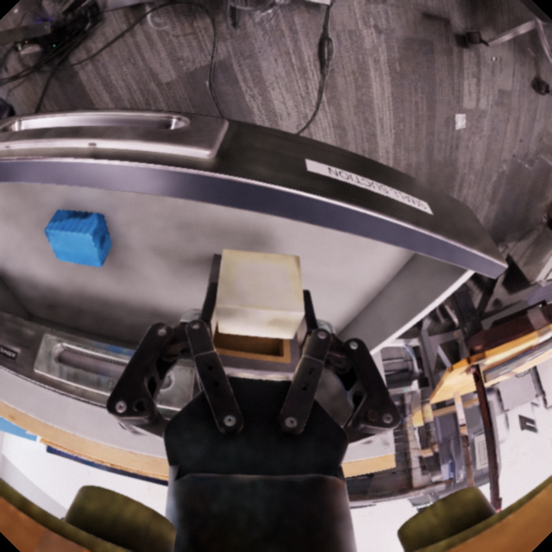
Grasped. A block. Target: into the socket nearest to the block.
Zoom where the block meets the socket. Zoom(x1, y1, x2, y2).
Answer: zoom(180, 250, 310, 380)
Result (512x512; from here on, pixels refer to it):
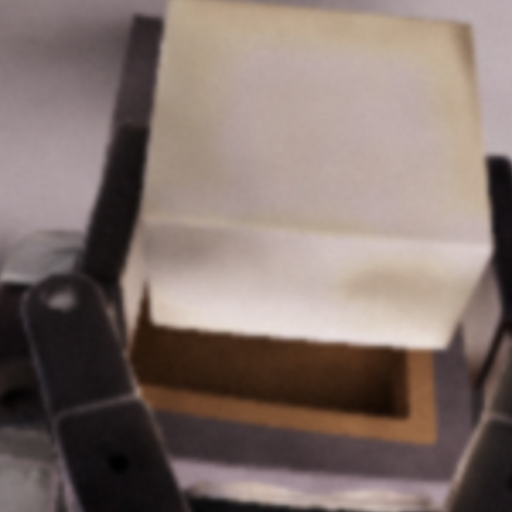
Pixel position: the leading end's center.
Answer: (302, 231)
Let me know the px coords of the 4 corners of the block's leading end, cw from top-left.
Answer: (173, 120), (438, 143), (445, 351), (146, 330)
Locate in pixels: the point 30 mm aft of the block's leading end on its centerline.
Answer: (318, 146)
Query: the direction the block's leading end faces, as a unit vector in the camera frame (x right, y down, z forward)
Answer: [-0.15, 0.58, 0.80]
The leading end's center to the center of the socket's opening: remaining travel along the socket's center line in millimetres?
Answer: 23.1 mm
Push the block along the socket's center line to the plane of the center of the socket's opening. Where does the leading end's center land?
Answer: (279, 286)
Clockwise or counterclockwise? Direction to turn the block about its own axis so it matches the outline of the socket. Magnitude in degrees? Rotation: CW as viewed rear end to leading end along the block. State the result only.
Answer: clockwise, 1°
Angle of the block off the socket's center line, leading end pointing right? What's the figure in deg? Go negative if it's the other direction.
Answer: 6
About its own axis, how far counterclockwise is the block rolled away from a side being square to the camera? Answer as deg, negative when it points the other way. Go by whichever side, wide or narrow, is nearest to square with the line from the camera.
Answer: 7
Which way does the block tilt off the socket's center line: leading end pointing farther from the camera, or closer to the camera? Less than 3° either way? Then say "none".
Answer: farther
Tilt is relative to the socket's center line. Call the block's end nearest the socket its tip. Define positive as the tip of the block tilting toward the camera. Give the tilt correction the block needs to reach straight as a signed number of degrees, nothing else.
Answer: 5
